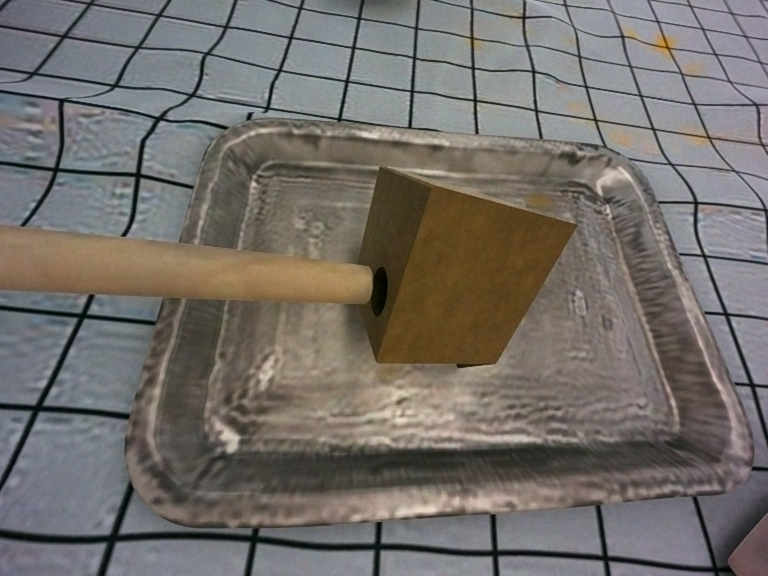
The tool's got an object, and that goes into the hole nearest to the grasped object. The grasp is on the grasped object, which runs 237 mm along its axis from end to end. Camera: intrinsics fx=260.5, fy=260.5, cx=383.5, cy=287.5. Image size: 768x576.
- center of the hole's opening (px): (378, 291)
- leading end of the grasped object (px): (369, 285)
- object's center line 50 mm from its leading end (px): (177, 269)
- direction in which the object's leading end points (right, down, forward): [0.96, 0.08, 0.27]
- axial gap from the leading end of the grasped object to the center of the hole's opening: 2.9 mm
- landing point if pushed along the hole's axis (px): (378, 286)
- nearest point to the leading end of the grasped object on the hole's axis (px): (369, 290)
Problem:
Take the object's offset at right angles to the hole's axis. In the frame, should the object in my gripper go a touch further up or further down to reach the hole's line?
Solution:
down
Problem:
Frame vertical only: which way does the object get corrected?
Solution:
Toward the bottom
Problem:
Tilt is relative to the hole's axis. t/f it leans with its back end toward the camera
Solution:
false
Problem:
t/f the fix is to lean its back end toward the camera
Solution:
true
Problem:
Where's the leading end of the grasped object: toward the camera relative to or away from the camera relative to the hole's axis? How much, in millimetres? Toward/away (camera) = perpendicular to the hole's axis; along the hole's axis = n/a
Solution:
away, 0.5 mm
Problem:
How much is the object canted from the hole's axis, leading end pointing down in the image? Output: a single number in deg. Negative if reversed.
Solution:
-1
